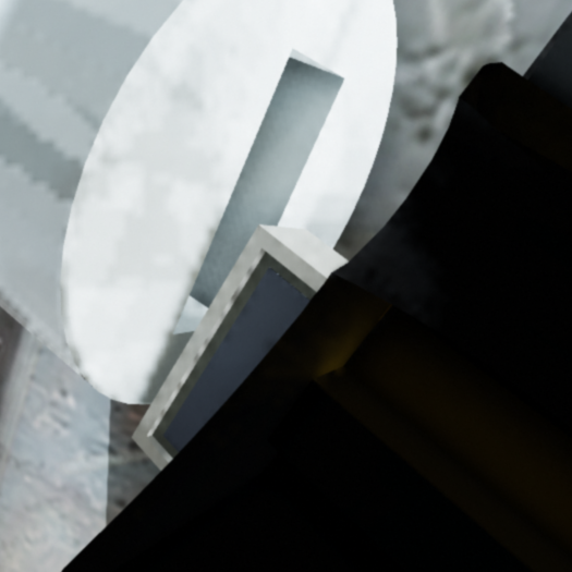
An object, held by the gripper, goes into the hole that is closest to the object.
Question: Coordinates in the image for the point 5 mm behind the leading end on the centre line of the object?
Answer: (237, 357)

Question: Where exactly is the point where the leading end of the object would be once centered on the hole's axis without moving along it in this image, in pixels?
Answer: (281, 221)

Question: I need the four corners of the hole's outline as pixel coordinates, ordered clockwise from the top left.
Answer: (292, 48), (344, 78), (232, 324), (172, 334)

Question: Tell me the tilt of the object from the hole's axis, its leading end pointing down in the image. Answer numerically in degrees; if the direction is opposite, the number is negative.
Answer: -7.4

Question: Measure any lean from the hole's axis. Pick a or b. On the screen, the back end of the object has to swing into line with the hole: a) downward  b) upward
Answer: b

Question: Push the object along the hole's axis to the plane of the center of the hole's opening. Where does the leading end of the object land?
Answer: (194, 321)

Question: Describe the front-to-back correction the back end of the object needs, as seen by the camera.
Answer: Leaning toward the camera

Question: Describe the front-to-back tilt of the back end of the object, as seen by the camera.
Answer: Leaning away from the camera

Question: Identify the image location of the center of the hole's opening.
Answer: (257, 208)

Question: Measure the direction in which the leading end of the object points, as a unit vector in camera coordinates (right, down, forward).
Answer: [-0.65, -0.63, 0.42]

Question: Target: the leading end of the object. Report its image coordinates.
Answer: (215, 336)

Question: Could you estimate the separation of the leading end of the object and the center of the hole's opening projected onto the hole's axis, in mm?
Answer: 5 mm

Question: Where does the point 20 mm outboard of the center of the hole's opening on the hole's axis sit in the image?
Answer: (370, 270)
